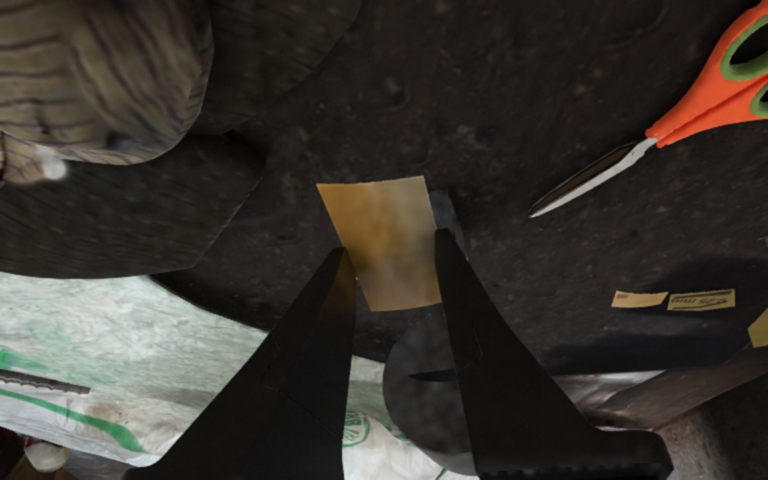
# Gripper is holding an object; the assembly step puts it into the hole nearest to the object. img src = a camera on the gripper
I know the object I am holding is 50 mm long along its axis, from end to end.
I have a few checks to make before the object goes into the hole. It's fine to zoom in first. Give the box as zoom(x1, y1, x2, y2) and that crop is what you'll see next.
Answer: zoom(300, 130, 650, 480)
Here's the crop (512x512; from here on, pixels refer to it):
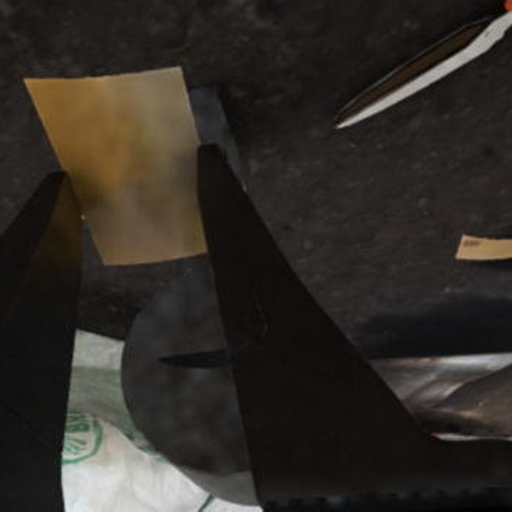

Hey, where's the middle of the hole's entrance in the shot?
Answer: (223,358)

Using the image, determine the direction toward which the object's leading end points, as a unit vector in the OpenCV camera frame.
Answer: [0.32, 0.78, 0.54]

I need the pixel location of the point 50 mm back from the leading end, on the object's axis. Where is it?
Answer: (85,66)

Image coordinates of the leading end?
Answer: (164,260)

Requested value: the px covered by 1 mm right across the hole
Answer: 4.4

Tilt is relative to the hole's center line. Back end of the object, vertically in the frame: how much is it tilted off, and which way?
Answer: 18°, up

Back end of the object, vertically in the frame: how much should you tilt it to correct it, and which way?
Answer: 18°, down

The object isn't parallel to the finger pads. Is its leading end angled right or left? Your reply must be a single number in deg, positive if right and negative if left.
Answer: 3

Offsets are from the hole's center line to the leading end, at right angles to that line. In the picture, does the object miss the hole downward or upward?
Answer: It misses upward in the picture.

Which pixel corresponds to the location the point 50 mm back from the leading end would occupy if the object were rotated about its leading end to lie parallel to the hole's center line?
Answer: (79,123)

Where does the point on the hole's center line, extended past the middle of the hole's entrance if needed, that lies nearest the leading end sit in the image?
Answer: (200,322)

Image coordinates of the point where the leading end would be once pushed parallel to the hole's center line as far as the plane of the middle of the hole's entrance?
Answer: (189,299)
